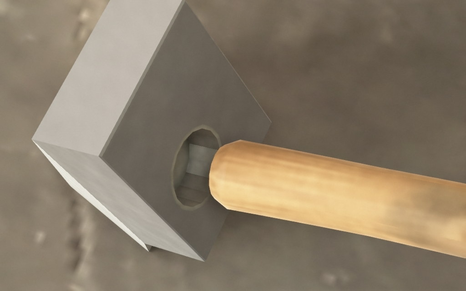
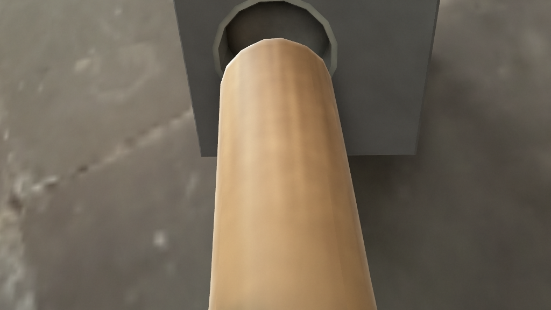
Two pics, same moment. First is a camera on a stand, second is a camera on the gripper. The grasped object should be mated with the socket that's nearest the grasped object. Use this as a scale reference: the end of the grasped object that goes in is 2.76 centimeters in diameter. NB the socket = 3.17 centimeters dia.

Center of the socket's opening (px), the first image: (197, 168)
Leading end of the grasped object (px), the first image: (221, 172)
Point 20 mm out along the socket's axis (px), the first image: (238, 178)
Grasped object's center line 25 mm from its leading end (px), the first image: (279, 181)
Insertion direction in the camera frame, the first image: [-0.82, -0.19, 0.54]
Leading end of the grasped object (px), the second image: (274, 75)
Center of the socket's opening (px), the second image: (274, 57)
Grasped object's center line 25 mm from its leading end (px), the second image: (281, 135)
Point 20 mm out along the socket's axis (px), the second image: (270, 91)
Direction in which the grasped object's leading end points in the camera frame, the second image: [-0.07, -0.66, 0.75]
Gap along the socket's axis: 12 mm
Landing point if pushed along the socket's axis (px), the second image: (276, 56)
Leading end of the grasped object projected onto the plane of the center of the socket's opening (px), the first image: (197, 166)
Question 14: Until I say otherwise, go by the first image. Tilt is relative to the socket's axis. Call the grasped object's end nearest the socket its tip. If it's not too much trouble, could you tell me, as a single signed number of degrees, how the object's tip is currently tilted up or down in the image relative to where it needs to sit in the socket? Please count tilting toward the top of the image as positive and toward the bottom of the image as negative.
-4°
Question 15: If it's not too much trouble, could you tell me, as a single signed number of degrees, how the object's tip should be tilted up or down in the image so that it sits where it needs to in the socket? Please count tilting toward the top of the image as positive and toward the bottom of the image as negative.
+4°
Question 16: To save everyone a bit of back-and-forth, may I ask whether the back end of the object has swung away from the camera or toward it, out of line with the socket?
Away
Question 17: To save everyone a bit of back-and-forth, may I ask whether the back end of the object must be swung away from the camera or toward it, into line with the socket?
Toward
